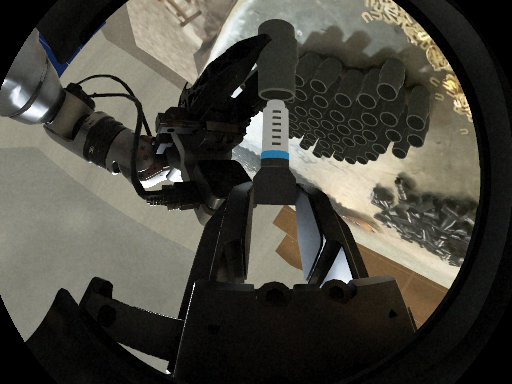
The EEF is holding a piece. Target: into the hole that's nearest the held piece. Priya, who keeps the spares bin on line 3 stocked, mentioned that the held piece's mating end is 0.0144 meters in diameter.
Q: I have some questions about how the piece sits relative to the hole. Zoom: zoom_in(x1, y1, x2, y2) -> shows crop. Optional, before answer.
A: zoom_in(210, 60, 360, 210)
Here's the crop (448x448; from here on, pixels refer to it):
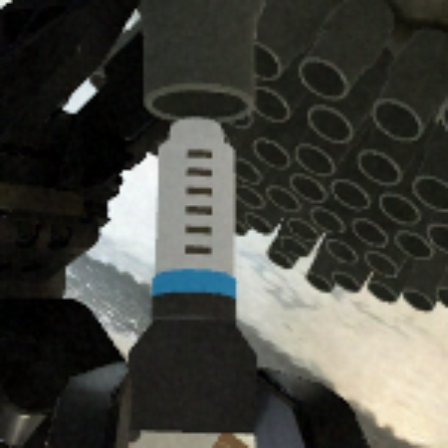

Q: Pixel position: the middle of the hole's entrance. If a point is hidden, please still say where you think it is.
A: (199,107)

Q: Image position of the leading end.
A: (196,129)

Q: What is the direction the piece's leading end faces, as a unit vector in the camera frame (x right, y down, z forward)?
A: [0.03, -1.00, -0.01]

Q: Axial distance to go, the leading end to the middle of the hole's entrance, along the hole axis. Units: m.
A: 0.003 m

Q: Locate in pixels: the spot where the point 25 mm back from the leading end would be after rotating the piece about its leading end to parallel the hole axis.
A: (194,254)

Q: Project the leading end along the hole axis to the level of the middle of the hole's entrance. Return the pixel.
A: (196,113)

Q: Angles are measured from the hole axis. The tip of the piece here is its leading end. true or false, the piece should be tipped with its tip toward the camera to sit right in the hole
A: true

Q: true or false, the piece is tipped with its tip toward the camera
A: false

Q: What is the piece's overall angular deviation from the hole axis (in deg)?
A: 8
